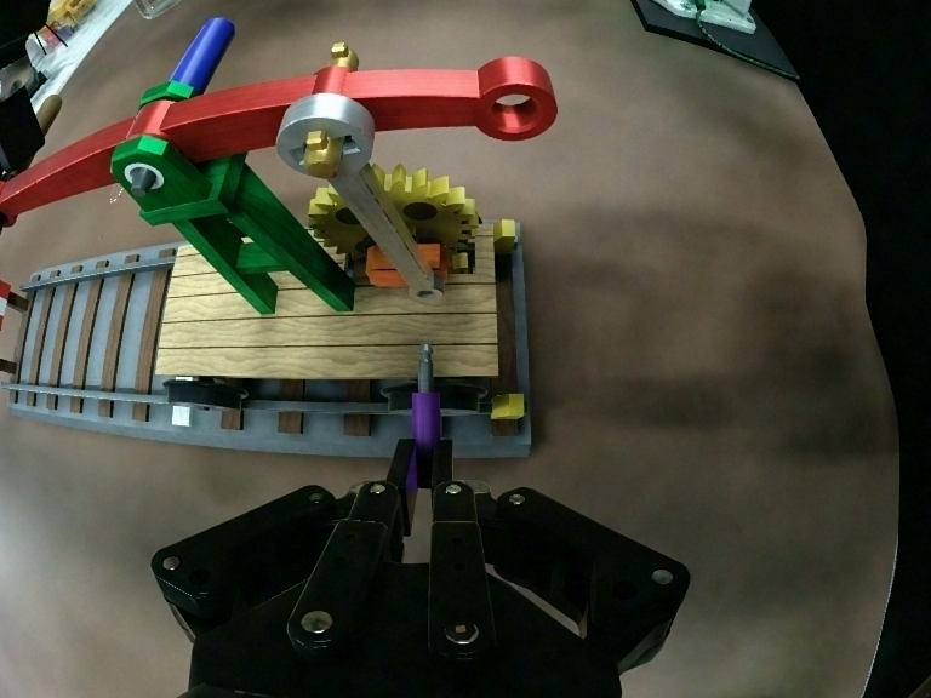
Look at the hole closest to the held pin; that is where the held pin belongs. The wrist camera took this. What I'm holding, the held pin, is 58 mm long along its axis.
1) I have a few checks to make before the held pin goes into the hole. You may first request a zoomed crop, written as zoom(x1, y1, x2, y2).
zoom(330, 250, 520, 440)
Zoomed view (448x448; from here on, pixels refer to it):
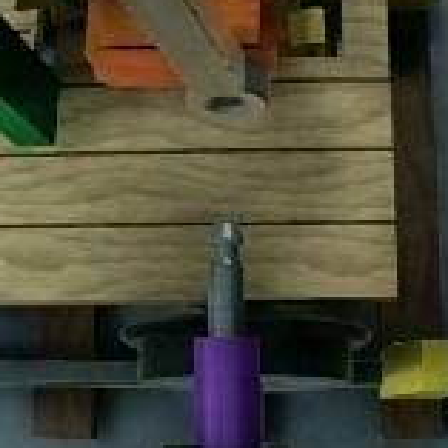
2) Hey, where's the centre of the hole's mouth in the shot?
(227, 104)
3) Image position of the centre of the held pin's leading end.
(226, 223)
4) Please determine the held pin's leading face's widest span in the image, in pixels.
30 px
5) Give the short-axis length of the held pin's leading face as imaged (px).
4 px
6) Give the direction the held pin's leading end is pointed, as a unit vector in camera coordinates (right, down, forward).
[-0.01, -0.99, 0.13]
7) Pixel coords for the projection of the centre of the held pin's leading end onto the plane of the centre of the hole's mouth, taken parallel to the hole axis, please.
(227, 110)
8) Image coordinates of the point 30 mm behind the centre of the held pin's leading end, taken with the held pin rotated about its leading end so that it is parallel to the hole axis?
(225, 397)
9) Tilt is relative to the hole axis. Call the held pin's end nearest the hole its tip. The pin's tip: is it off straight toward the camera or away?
Toward, by 5.4°.
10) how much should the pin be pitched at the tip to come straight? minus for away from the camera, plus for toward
-5.4°
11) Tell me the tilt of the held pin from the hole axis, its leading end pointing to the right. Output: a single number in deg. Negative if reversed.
-0.5
